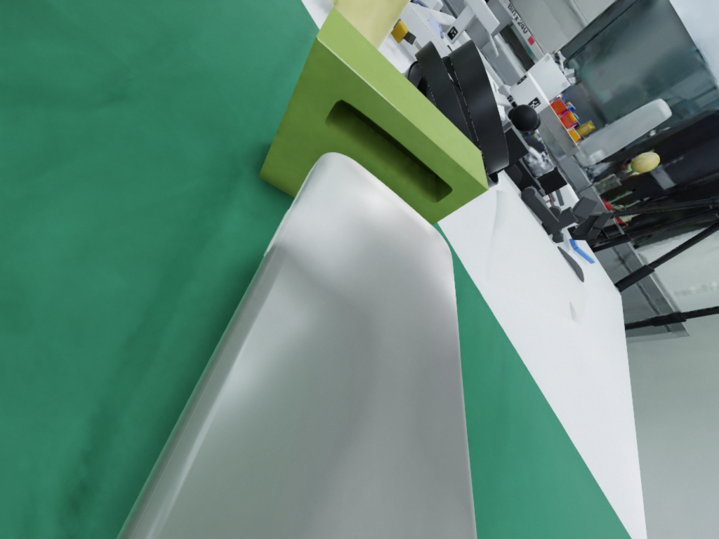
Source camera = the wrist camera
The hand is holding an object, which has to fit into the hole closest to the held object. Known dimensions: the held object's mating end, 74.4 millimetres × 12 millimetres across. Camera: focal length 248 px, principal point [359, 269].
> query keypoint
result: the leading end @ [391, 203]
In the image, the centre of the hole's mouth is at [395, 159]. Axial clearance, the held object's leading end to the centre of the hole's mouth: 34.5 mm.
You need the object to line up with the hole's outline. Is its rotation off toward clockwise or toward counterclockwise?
It's off toward clockwise.
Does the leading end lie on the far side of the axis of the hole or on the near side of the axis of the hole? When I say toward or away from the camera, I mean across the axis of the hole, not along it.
near side
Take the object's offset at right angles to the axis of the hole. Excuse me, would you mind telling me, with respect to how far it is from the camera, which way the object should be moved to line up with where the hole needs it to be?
Farther from the camera
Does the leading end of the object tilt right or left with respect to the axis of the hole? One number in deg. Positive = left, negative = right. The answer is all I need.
-1
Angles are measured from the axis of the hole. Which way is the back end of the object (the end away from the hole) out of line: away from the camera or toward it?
Toward it
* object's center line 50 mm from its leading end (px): [380, 297]
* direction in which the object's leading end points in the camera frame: [0.15, -0.78, 0.61]
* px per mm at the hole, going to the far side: 1.7
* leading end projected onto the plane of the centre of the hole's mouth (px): [395, 156]
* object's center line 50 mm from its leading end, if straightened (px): [383, 305]
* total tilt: 7 degrees
